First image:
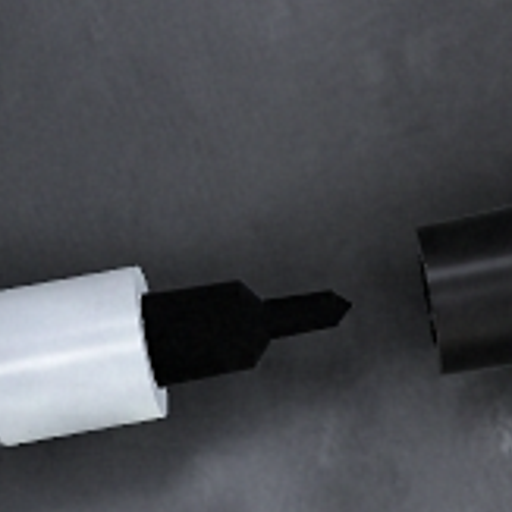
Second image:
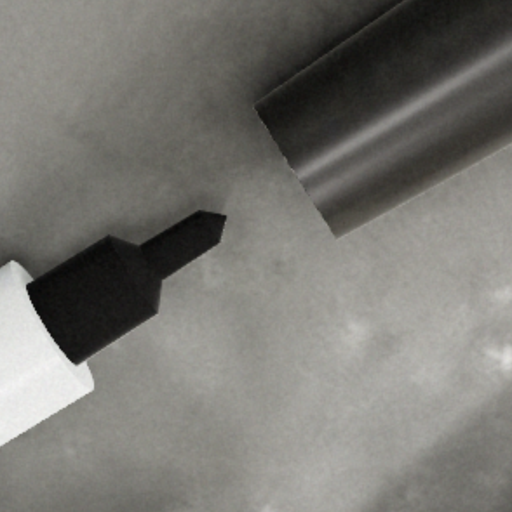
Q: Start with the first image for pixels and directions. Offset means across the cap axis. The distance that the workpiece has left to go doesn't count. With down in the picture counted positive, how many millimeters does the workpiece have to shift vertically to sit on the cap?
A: 1 mm
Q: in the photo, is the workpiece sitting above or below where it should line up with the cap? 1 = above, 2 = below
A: 1
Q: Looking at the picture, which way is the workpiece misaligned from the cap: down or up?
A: Up
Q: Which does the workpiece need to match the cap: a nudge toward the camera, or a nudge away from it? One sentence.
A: It needs a nudge away from the camera.
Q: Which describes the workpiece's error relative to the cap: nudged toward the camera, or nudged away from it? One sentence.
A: It's nudged toward the camera.
